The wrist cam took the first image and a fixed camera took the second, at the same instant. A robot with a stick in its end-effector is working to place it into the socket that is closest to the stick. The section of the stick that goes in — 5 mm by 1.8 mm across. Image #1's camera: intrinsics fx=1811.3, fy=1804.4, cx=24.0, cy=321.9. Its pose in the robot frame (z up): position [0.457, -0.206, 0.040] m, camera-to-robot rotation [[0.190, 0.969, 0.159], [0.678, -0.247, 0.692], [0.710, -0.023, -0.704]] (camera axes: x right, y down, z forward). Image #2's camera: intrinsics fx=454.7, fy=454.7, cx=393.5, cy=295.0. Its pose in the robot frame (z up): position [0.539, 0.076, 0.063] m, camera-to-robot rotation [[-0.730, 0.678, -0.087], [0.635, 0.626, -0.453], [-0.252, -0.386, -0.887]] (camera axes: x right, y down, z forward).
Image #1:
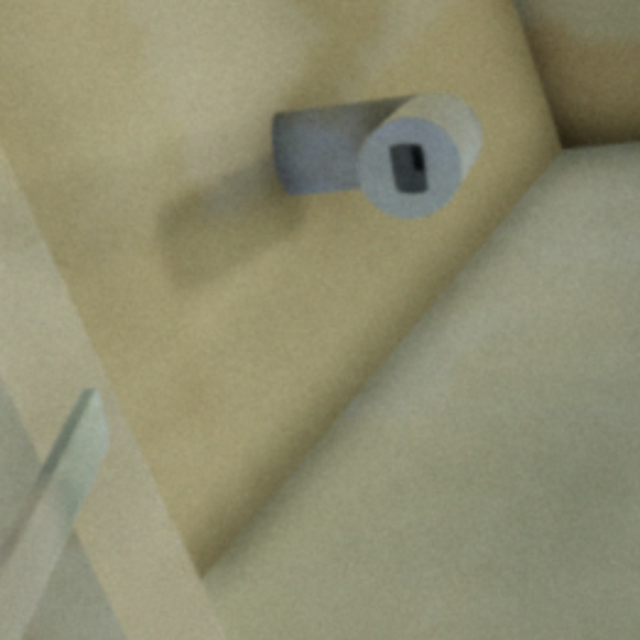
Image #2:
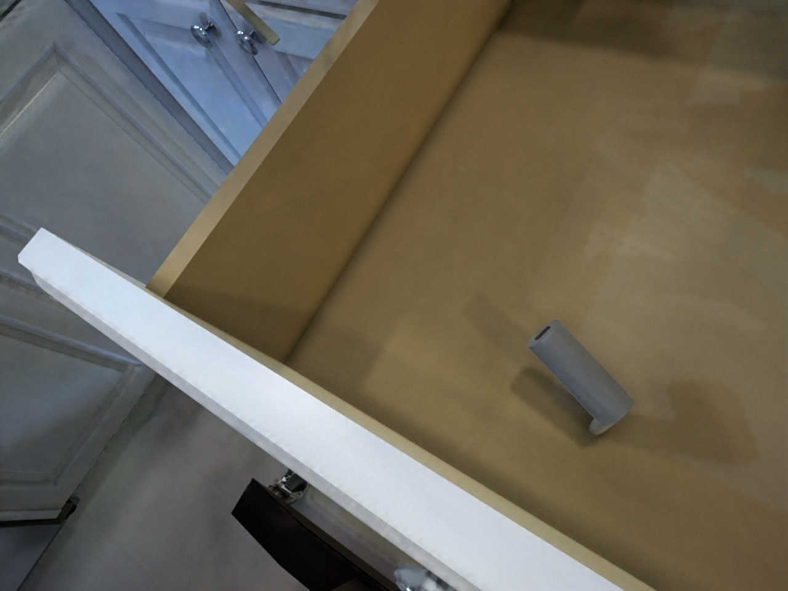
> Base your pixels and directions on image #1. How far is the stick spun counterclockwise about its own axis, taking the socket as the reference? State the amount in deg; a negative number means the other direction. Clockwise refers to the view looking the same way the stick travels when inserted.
1

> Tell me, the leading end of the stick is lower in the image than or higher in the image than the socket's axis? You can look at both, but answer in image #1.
Higher

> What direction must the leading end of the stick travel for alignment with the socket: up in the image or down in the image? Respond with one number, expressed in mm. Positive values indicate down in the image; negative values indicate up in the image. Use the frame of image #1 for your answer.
3

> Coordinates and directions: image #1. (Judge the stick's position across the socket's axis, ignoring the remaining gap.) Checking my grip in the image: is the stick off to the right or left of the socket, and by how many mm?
Left, 4 mm

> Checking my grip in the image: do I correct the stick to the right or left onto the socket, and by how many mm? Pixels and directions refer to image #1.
Right, 4 mm

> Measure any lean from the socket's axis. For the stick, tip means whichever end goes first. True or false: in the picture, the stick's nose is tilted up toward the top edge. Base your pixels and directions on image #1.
True

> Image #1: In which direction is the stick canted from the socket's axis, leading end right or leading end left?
Left

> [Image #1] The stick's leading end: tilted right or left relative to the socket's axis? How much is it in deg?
Left, 5°

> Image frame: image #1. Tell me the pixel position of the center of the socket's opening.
[408, 168]

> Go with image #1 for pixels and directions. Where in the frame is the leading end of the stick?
[96, 415]

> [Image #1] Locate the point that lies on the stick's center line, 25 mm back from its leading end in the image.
[23, 541]

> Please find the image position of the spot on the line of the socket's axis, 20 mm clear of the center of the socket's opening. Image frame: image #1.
[392, 186]

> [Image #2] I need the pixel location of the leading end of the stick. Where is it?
[276, 41]

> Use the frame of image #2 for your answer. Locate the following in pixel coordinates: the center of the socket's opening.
[542, 333]

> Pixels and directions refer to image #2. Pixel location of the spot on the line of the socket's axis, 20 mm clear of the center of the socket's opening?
[507, 296]

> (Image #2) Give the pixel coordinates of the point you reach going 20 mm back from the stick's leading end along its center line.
[241, 7]

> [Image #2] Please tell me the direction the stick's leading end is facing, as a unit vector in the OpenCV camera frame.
[0.73, 0.69, 0.05]

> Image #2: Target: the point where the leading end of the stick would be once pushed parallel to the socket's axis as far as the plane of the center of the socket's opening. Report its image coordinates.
[546, 326]

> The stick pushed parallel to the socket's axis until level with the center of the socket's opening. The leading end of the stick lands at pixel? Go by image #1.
[380, 147]

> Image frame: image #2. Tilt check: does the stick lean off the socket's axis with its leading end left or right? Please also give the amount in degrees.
Right, 3°
